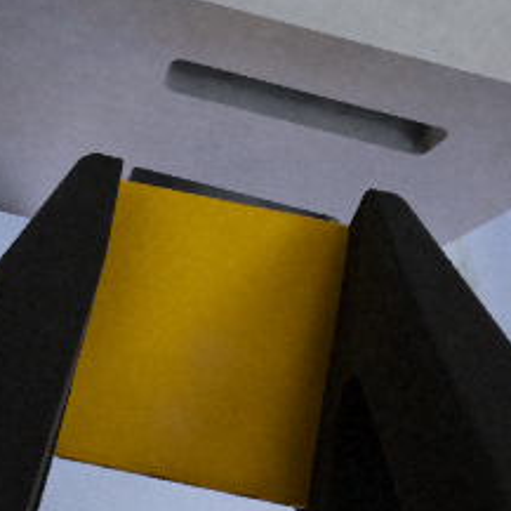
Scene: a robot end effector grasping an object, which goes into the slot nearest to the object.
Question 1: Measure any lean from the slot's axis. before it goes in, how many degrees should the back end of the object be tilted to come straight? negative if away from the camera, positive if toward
+4°
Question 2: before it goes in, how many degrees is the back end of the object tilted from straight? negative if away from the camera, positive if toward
-4°
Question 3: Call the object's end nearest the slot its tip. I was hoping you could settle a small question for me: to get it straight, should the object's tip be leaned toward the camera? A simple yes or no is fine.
No
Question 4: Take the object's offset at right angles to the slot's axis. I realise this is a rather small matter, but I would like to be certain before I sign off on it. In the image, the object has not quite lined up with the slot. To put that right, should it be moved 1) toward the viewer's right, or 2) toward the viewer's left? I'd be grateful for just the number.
1
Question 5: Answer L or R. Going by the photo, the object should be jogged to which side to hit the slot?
R
